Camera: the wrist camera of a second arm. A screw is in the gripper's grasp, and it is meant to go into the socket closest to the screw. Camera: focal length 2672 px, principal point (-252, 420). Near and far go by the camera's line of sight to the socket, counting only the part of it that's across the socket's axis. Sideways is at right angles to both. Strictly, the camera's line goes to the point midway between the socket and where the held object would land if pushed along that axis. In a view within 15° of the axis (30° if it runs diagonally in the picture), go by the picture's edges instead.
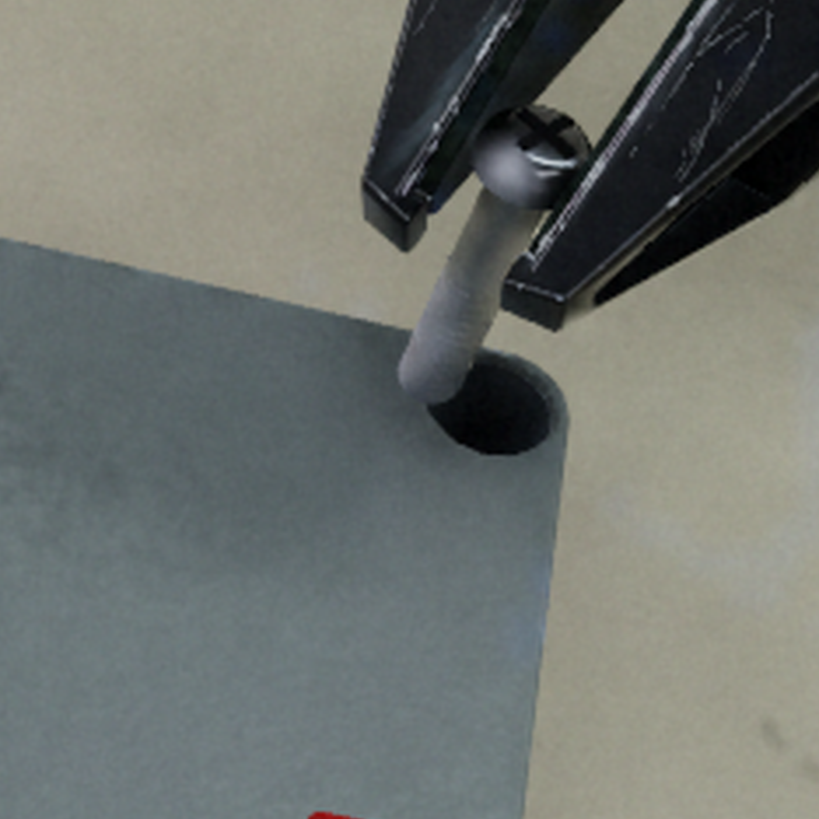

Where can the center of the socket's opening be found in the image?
(491, 403)

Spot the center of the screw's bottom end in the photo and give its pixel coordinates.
(425, 384)

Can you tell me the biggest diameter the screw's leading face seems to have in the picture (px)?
67

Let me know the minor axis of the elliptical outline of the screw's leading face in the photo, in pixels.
47

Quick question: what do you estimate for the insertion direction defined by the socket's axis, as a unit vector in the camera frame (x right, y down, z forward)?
[-0.03, 0.62, 0.79]

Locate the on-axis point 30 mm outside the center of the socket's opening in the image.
(620, 81)

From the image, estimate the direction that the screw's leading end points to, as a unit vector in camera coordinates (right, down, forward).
[-0.09, 0.61, 0.79]

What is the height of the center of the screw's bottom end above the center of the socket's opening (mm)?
2.4

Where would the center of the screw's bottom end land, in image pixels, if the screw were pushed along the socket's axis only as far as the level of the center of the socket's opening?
(416, 407)

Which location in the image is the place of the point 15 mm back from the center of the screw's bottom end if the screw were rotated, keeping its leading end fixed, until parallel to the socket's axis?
(481, 231)

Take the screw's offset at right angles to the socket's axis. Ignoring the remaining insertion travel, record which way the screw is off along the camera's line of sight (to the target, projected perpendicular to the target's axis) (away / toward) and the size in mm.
Toward, 2.5 mm

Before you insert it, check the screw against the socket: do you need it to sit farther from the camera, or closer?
Farther

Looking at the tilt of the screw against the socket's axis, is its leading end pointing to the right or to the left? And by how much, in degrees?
4 deg left
